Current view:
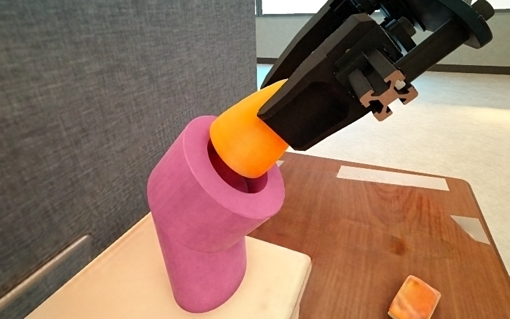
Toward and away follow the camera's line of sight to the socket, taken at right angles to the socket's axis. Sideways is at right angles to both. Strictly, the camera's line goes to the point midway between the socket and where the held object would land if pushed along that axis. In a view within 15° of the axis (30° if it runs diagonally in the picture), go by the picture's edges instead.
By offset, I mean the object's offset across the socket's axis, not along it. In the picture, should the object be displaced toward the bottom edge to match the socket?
Yes
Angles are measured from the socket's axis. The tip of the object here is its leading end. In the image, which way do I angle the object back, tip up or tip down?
Tip down
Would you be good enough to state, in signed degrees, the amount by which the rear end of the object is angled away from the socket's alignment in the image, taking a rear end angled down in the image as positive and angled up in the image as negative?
+3°
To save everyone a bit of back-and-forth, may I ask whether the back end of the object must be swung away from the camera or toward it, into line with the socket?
Toward
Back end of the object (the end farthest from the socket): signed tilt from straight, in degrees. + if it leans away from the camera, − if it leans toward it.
4°
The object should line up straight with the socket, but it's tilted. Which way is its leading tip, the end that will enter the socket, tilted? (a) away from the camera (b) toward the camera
b
